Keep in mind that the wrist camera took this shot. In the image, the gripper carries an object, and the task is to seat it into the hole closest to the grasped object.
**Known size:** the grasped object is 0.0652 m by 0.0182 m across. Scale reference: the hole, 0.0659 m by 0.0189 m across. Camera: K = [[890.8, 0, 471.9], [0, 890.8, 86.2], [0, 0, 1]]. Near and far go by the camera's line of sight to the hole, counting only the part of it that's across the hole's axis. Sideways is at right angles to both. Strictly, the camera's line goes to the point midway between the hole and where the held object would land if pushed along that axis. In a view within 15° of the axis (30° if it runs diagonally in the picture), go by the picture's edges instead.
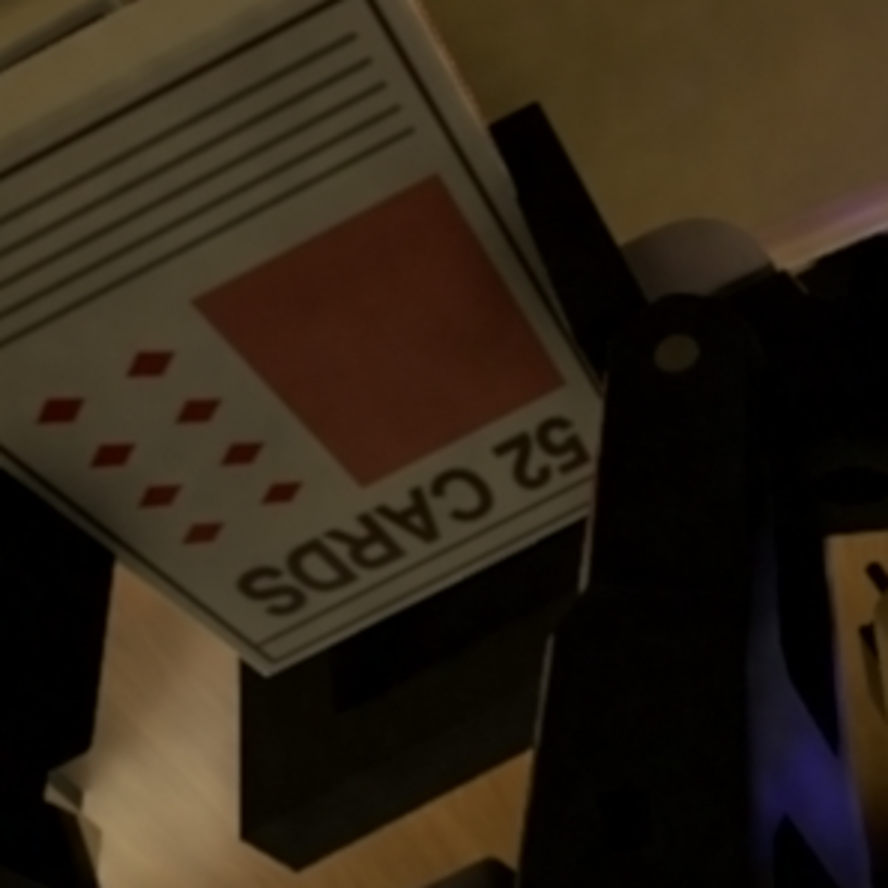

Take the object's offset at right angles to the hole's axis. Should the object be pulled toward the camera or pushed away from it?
pushed
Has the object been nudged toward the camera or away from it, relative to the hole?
Toward it
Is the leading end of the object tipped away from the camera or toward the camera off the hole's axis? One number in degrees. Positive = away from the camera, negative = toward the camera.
1.2
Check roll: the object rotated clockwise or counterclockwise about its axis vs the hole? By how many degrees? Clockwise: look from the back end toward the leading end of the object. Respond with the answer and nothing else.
clockwise, 1.0°
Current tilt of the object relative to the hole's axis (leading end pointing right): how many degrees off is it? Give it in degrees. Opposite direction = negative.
-0.1
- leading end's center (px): (455, 520)
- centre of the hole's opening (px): (490, 575)
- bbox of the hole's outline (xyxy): [324, 446, 675, 717]
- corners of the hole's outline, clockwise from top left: (324, 611), (632, 446), (675, 535), (334, 717)
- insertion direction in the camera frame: [0.42, 0.75, 0.51]
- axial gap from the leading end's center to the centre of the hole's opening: 32.0 mm
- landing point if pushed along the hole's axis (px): (536, 616)
